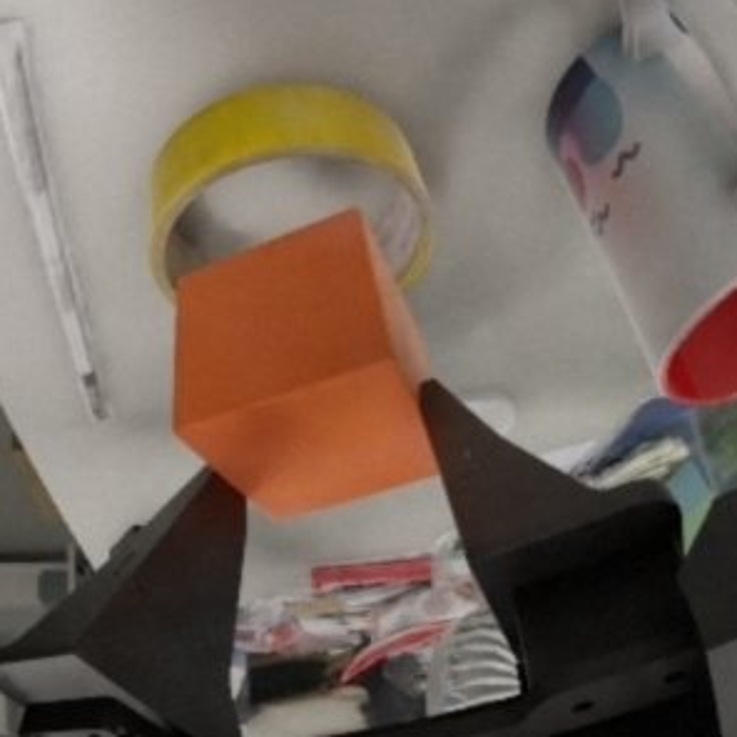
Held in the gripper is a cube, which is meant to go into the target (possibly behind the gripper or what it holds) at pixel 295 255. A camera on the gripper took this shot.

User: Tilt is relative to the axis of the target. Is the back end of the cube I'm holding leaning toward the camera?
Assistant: Yes.
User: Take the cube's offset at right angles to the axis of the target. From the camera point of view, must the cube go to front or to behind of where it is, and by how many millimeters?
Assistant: To behind, 9.5 mm
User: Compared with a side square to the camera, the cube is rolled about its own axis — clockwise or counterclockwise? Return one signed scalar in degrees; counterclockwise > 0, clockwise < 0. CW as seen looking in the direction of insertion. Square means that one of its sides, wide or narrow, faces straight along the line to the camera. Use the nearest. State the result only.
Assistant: 18
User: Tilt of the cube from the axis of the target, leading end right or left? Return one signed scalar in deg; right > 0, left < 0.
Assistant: 1
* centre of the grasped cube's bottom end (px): (305, 304)
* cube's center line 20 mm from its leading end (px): (312, 361)
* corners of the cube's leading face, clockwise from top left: (175, 277), (357, 203), (418, 329), (264, 382)
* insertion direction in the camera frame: [-0.11, -0.83, 0.55]
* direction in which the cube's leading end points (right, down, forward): [-0.07, -0.77, 0.63]
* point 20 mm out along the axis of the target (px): (304, 306)
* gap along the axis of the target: 26.5 mm
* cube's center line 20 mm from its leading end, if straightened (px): (315, 366)
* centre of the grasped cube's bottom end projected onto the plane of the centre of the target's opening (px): (292, 234)
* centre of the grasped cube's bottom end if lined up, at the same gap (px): (307, 324)
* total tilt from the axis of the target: 6°
